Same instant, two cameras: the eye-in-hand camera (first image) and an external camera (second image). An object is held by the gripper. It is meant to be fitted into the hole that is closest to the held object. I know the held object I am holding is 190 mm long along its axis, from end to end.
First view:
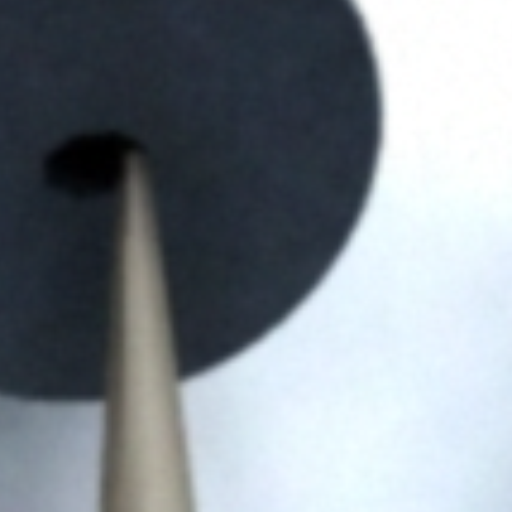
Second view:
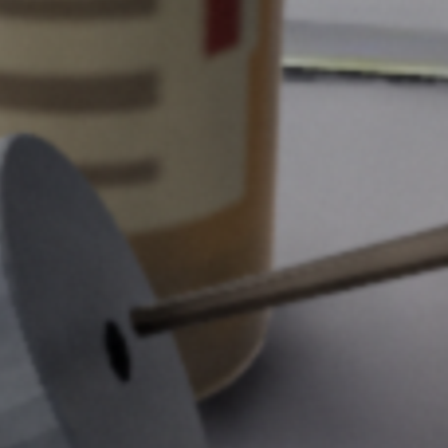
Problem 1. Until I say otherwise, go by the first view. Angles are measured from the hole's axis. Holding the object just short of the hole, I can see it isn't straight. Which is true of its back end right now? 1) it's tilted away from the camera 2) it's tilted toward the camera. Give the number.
1

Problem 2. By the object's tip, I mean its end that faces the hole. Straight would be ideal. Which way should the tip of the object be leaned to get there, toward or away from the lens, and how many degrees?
Away from the lens, 2.9°

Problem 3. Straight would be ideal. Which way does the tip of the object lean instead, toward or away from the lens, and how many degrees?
Toward the lens, 2.9°

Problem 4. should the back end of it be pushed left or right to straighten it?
right

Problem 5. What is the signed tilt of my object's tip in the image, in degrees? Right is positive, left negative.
9.1°

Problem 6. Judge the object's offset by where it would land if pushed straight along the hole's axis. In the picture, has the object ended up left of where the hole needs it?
No
